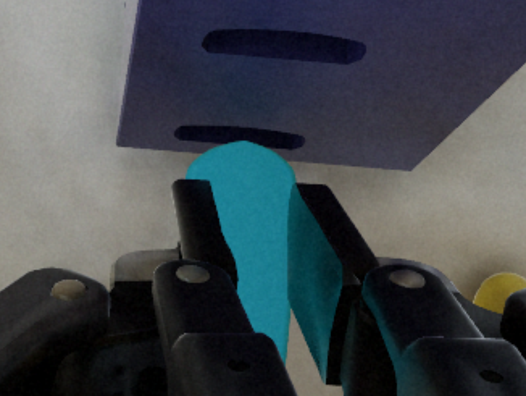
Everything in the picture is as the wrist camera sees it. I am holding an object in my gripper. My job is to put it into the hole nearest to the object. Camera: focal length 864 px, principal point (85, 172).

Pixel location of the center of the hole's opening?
(240, 136)

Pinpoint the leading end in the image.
(241, 142)

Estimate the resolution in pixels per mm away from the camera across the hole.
2.0

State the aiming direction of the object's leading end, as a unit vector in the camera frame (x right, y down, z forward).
[0.04, -0.99, 0.15]

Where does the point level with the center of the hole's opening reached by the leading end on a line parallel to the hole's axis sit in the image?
(241, 128)

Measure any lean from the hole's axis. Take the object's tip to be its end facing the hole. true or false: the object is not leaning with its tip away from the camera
true

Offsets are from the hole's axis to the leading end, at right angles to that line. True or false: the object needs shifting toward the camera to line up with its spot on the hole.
False

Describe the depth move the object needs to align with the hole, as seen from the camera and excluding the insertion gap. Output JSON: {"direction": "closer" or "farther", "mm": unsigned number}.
{"direction": "farther", "mm": 3.8}
